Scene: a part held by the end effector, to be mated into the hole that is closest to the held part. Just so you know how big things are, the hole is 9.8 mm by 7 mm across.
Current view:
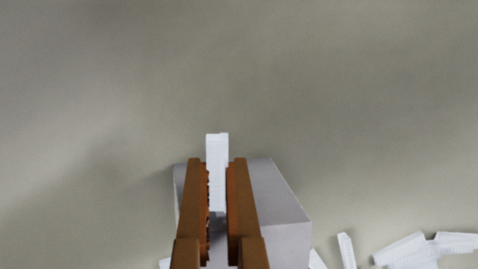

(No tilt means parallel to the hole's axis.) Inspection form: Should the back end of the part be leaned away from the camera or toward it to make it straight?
The back end should be leaned 7.2° away from the camera.

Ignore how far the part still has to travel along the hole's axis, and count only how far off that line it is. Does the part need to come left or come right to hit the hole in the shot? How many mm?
Right, 4.5 mm

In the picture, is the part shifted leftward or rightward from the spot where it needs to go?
It's shifted leftward.

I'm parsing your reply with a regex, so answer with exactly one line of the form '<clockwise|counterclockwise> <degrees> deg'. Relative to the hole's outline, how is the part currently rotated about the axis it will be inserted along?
clockwise 8.6 deg

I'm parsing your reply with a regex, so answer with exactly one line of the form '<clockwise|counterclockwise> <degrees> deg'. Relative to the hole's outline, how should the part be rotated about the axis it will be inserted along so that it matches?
counterclockwise 8.6 deg

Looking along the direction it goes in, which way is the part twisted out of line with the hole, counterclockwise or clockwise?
It's twisted 8.6° clockwise out of line.
